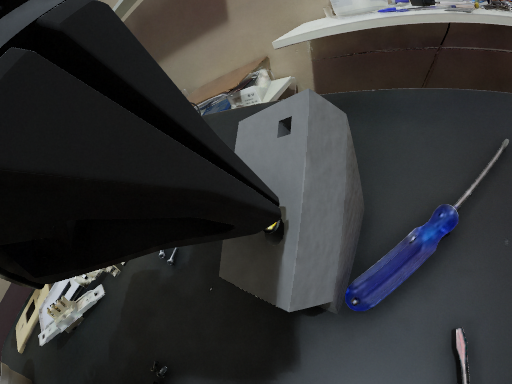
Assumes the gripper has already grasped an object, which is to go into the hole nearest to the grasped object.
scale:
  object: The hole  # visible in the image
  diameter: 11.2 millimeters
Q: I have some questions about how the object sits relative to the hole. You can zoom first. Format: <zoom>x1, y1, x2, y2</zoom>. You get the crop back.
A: <zoom>220, 170, 320, 270</zoom>
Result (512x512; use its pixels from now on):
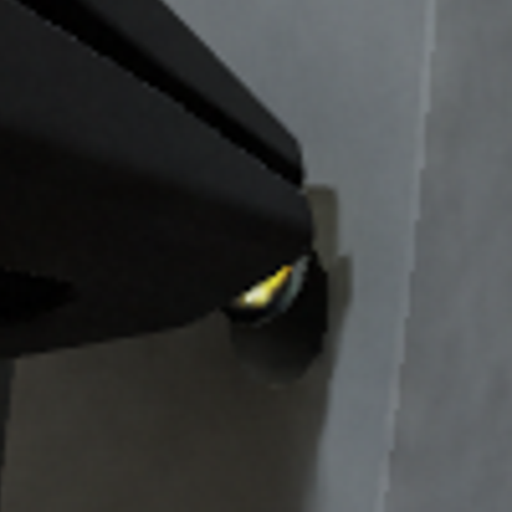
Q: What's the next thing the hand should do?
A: Shift the object 3.9 mm down in the image and 1.0 mm farther from the camera. Then push it straight in.
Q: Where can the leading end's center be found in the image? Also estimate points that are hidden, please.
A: (271, 254)
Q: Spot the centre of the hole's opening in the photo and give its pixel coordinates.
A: (276, 310)
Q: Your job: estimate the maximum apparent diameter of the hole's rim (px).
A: 153
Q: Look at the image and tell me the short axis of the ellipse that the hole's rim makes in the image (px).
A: 102
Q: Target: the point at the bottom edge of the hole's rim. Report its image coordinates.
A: (266, 387)
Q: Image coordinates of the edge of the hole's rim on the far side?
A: (227, 303)
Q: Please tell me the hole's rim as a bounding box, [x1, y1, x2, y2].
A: [227, 233, 329, 387]
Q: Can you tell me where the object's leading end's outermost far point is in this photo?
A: (227, 250)
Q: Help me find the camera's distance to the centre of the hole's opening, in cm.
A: 8.7 cm
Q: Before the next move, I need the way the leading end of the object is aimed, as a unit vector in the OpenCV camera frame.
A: [0.81, 0.16, 0.56]
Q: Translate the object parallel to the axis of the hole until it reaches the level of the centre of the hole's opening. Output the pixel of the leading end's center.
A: (291, 256)
